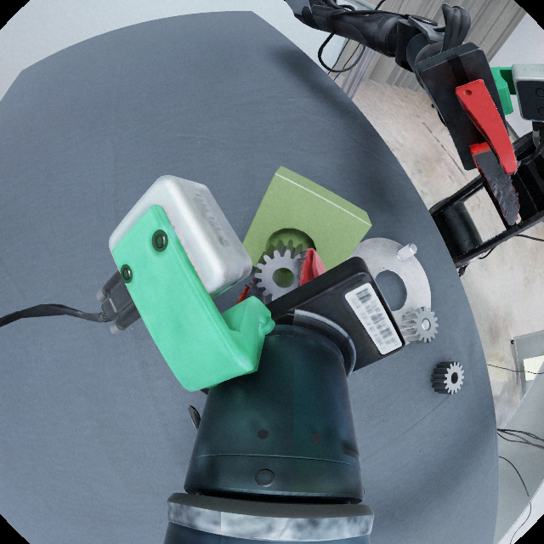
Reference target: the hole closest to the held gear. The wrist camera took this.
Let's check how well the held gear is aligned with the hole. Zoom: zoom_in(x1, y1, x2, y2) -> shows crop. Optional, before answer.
zoom_in(250, 220, 360, 330)
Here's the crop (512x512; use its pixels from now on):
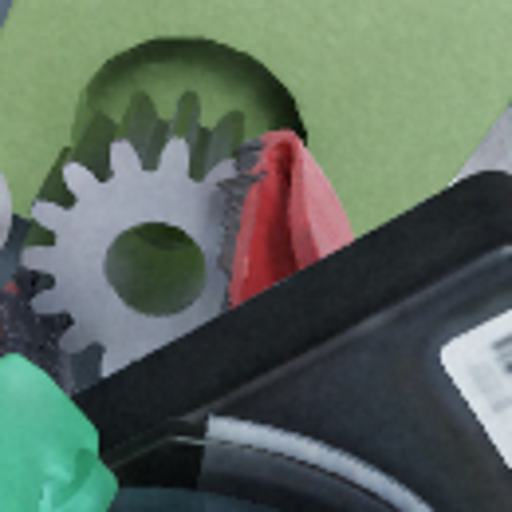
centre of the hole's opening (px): [188, 145]
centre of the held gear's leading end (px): [170, 208]
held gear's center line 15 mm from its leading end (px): [162, 243]
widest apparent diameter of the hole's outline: 237 px
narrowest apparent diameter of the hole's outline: 205 px
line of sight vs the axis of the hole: 31°
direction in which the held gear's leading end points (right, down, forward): [0.15, -0.39, 0.91]
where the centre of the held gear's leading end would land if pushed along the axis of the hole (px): [183, 158]
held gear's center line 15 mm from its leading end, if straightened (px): [157, 259]
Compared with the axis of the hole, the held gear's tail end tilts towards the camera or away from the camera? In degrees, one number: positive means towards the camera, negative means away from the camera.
12
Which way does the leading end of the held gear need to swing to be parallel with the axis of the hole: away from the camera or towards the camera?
towards
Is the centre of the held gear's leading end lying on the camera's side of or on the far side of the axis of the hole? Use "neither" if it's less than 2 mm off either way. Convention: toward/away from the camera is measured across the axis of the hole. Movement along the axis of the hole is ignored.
far side
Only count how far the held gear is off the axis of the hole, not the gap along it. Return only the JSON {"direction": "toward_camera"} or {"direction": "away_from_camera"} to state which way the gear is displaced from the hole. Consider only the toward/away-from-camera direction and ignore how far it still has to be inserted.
{"direction": "away_from_camera"}
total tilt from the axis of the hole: 12°
